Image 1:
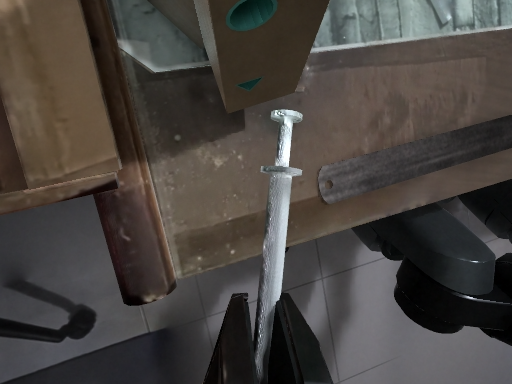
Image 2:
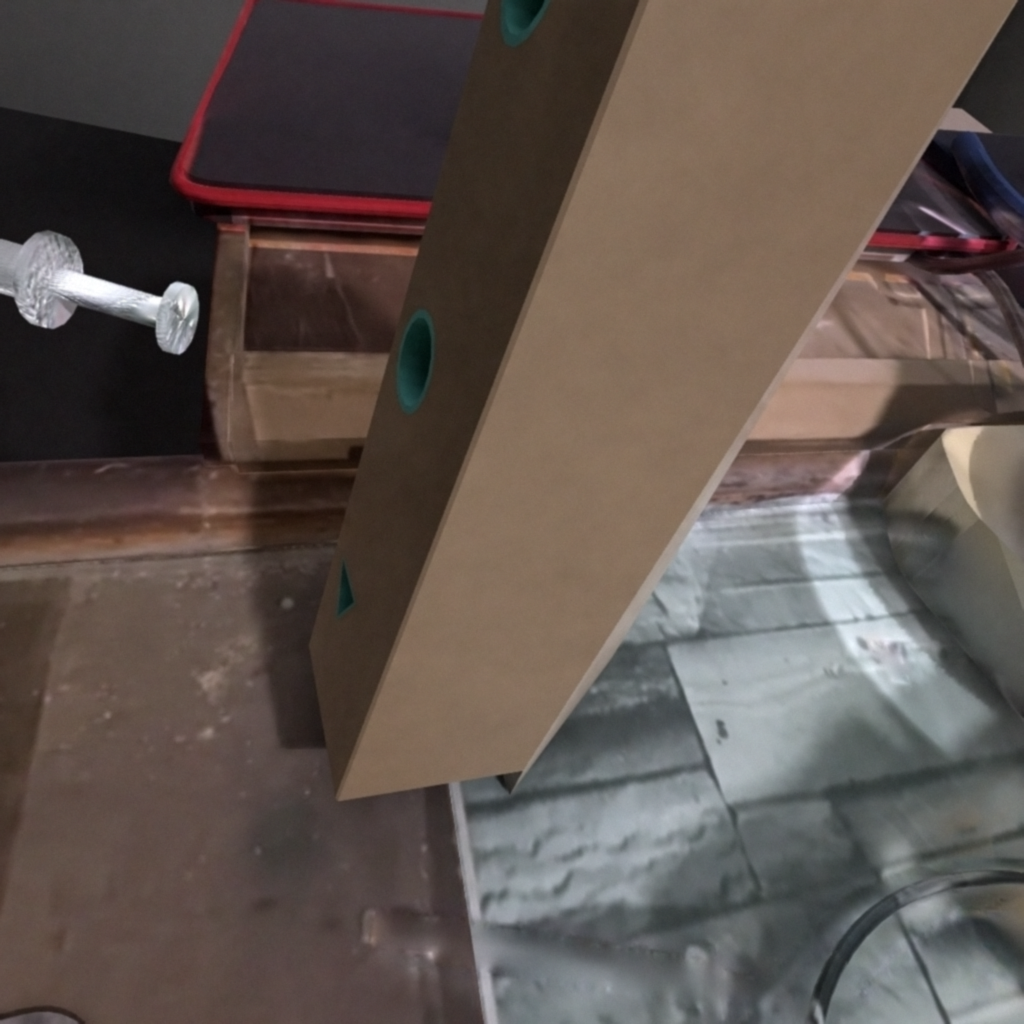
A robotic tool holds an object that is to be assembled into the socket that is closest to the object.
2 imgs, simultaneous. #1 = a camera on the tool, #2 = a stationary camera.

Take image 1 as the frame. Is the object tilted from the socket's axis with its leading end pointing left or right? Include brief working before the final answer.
Leading end at (286, 114)
50 mm back along its center line: (271, 273)
If it were straight, that would be at (339, 267)
The difference has a component of 66.7 px left
At about 3.26 px/mm, that's 66.7 / 3.26 = 20.5 mm
Its rear end leans asin(20.5 / 50) = 24° that way, so its leading end points right
Answer: Right
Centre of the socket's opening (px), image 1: (251, 13)
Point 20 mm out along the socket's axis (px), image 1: (271, 70)
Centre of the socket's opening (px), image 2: (414, 362)
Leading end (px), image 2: (183, 320)
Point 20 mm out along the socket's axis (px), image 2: (291, 339)
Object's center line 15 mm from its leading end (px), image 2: (73, 287)
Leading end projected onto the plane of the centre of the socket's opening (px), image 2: (414, 362)
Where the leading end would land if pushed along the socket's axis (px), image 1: (251, 13)
